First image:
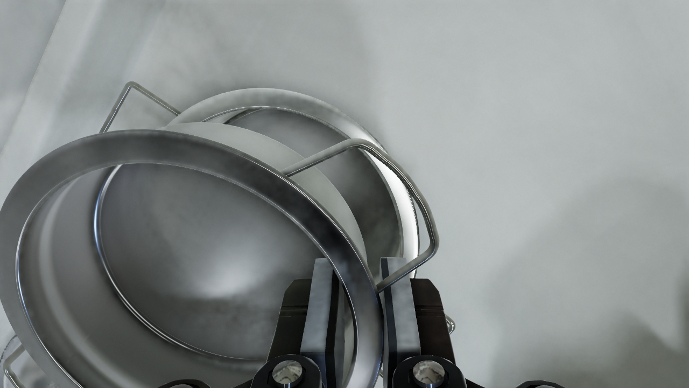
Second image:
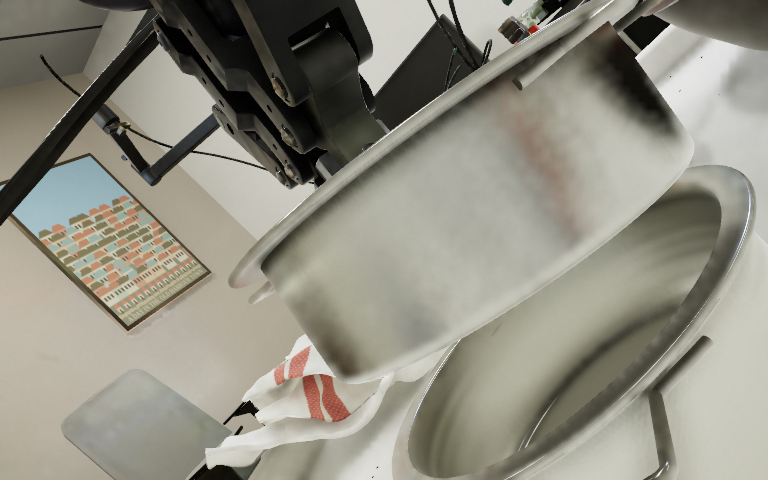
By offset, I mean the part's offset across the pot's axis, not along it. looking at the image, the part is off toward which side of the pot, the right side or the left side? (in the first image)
the left side
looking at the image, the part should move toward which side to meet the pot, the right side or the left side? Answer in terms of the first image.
the right side
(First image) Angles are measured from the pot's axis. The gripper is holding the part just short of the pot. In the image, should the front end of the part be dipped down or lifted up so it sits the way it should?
down
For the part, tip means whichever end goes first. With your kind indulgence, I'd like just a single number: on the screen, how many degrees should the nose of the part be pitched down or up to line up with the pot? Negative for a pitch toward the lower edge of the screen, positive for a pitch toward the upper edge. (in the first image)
-11°
